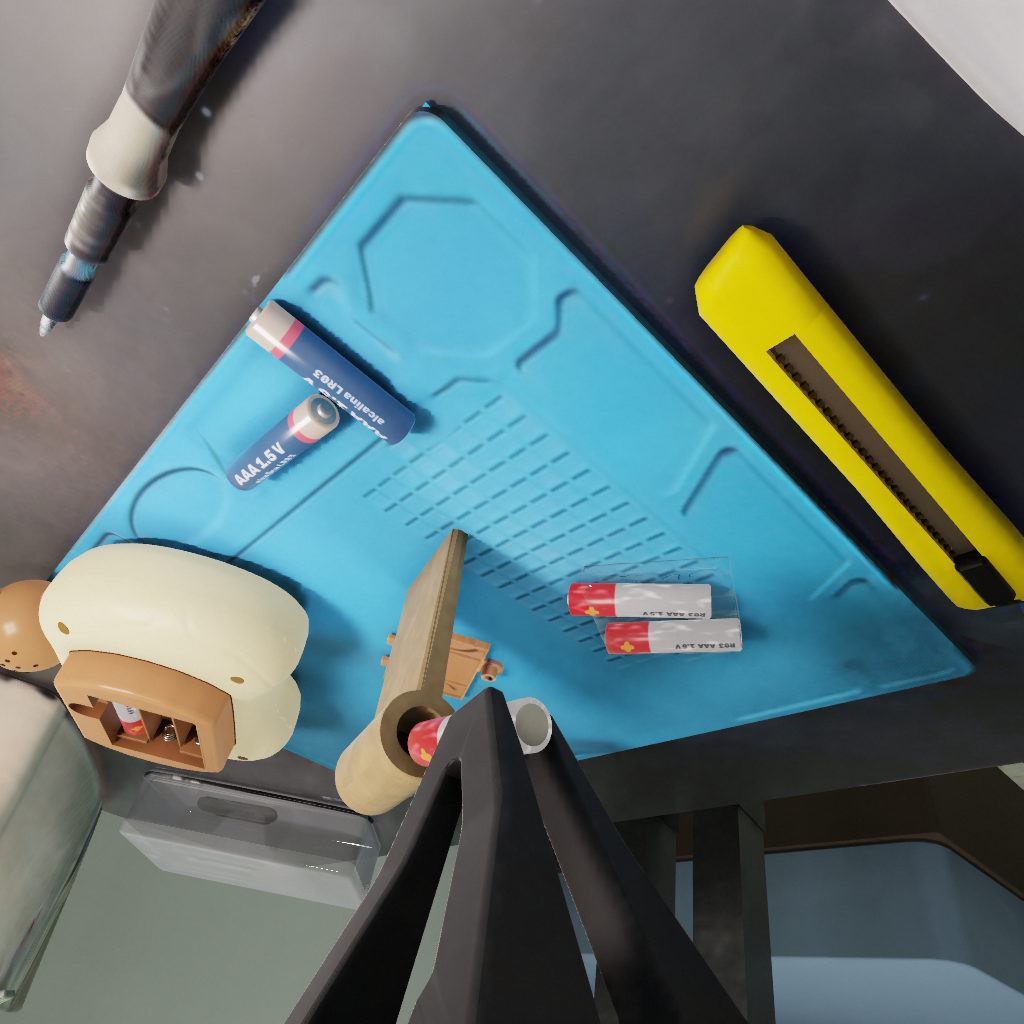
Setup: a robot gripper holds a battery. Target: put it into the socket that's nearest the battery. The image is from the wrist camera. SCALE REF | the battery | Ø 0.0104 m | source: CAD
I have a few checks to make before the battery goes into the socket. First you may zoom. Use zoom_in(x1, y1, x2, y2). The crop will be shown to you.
zoom_in(300, 650, 470, 820)
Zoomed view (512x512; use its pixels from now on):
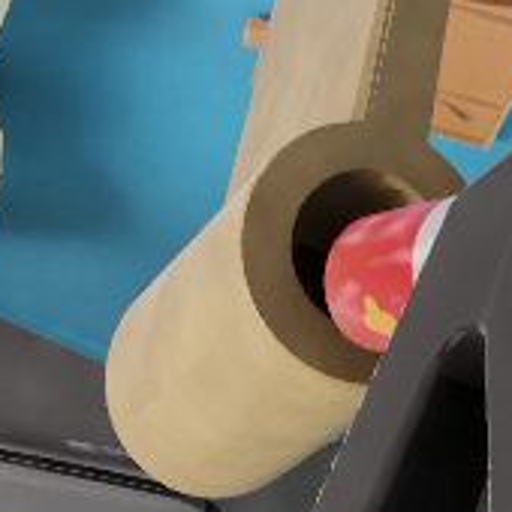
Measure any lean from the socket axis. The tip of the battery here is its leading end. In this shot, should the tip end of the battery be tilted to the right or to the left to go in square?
It should be tilted to the right.
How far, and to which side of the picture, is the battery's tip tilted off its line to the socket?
9° to the left
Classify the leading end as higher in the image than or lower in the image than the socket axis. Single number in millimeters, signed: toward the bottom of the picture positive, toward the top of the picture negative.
3.8
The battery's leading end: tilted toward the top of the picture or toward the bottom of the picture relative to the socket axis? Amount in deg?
up, 9°
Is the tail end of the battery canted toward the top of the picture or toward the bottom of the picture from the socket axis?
down
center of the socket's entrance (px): (368, 248)
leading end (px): (373, 283)
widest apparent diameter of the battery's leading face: 134 px
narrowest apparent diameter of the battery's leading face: 112 px
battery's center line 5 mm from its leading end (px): (404, 277)
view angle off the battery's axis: 29°
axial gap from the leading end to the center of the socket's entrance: 3.3 mm
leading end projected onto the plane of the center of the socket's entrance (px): (359, 294)
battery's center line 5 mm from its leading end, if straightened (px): (395, 265)
